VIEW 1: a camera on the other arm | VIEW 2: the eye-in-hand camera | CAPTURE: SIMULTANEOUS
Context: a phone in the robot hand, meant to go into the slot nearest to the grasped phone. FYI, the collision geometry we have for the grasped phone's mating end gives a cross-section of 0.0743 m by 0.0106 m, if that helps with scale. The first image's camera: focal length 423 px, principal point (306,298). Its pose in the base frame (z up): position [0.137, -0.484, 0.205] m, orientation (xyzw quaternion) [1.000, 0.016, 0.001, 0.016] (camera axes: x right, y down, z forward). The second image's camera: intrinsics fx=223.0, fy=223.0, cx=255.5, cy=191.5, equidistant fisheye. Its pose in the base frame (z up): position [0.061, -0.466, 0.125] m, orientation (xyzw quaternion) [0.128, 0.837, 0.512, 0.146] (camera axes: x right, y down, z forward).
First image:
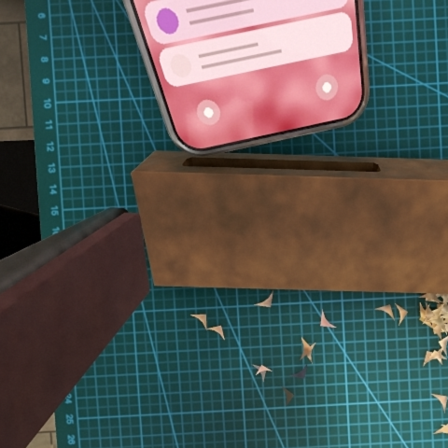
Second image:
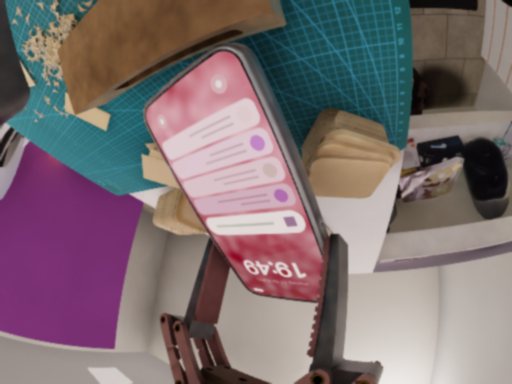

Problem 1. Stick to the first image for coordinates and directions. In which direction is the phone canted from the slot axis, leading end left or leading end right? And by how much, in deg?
Right, 11 degrees
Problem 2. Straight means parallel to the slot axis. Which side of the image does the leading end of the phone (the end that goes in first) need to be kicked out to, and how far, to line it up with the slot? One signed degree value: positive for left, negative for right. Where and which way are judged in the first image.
11°
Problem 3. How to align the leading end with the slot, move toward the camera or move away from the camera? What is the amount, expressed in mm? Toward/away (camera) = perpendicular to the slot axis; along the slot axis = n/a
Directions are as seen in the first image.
Toward, 2.6 mm
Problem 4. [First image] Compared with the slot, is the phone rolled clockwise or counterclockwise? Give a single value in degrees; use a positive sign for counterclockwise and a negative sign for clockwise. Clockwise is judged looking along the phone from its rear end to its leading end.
10
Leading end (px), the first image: (274,139)
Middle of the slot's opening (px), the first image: (282,164)
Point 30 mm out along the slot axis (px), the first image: (281,77)
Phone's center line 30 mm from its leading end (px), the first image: (256,49)
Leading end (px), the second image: (179,75)
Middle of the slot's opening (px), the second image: (167,61)
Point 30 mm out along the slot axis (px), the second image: (185,120)
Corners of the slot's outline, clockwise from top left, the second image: (112,90), (234,28), (245,32), (127,86)
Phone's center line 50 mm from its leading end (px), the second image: (225,167)
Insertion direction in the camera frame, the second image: [-0.24, -0.86, -0.46]
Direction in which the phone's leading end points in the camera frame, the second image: [-0.41, -0.84, -0.36]
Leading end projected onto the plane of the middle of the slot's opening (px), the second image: (175,59)
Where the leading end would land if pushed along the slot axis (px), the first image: (274,162)
